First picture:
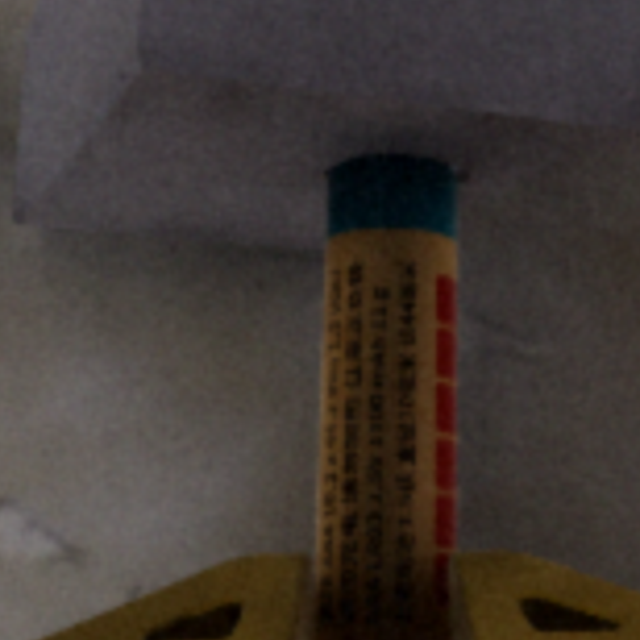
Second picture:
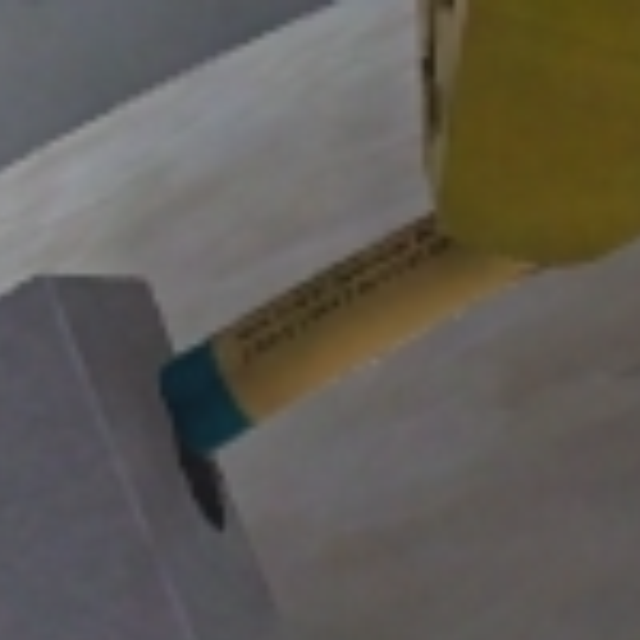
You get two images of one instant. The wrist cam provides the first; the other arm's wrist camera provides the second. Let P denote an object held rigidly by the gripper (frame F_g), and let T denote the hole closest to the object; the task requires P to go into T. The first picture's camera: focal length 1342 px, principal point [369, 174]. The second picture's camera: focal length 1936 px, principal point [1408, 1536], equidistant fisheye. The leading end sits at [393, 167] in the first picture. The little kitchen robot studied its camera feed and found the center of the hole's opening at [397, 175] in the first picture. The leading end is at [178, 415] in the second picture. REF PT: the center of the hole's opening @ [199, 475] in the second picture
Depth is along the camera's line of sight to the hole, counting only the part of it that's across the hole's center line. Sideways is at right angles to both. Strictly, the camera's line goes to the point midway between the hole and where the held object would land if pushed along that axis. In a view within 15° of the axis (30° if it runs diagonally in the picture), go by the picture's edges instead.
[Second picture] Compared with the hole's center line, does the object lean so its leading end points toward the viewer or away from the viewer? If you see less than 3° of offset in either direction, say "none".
none

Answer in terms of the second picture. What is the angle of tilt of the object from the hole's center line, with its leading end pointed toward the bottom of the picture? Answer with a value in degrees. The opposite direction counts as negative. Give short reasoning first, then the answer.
Leading end at [178, 415]
20 mm back along its center line: [370, 302]
If it were straight, that would be at [378, 319]
The difference has a component of 17.9 px toward the top of the picture
At about 10.31 px/mm, that's 17.9 / 10.31 = 1.7 mm
Its back end leans asin(1.7 / 20) = 5° that way, so its leading end points toward the bottom of the picture
Final answer: 5

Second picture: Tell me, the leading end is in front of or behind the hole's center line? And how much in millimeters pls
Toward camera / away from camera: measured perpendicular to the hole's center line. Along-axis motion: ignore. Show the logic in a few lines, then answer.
The second picture: leading end at [178, 415], hole at [199, 475]
The first picture: leading end at [393, 167], hole at [397, 175]
Let g be the gap along the axis, d the offset away from the second picture's camera, and s the offset downward in the second picture
s ≈ -6.2 mm
In the second picture it looks 0.3 mm out along the axis: 0.98 g + 0.21 d = 0.3
In the first picture it looks -0.3 mm across the axis (right is positive): 0.94 d - 0.35 s = -0.3
Solving: g = 0.9 mm, d = -2.6 mm
Final answer: In front, 2.6 mm

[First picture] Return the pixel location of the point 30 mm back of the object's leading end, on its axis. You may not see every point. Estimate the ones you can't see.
[386, 570]

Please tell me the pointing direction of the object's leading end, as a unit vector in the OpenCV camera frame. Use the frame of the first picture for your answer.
[0.02, -0.95, 0.30]

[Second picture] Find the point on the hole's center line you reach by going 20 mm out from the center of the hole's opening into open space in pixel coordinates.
[394, 381]

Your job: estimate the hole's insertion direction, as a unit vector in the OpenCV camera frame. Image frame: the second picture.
[-0.91, 0.39, -0.15]

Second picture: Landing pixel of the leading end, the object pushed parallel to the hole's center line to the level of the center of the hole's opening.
[169, 419]

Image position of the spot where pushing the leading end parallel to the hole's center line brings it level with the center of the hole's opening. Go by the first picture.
[393, 156]

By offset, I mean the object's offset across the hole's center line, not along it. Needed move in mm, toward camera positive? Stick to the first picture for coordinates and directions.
-6.8 mm

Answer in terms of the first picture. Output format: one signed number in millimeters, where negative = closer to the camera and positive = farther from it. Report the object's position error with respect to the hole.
-6.8
